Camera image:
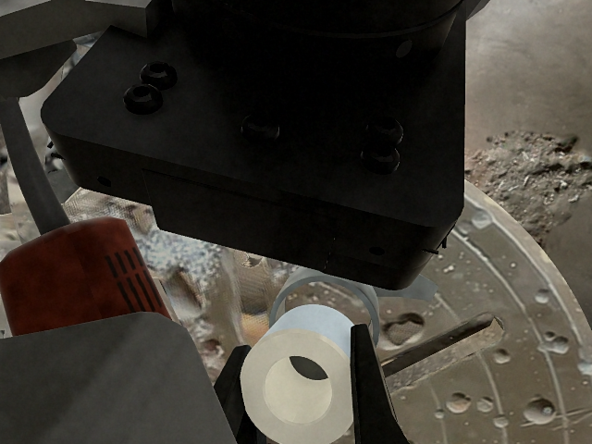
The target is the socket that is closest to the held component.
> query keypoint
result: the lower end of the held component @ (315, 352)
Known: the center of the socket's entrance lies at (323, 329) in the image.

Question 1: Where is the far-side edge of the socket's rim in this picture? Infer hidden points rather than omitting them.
(311, 372)
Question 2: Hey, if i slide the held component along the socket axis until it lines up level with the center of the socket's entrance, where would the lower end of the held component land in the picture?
(316, 347)
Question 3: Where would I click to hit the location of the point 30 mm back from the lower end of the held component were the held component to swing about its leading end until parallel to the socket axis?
(303, 400)
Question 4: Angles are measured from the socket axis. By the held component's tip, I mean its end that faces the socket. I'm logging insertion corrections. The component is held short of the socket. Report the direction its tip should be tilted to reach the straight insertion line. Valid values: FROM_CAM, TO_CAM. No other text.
TO_CAM
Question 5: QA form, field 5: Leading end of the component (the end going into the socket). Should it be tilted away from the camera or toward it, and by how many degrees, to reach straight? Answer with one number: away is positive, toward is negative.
-6°
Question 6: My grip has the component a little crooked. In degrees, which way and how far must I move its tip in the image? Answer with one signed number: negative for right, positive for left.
4°
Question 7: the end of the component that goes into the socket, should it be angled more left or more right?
left
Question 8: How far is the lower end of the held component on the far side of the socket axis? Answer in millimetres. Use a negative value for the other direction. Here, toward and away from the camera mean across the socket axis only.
7.5
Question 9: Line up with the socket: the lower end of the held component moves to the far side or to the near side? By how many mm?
near side, 7.5 mm
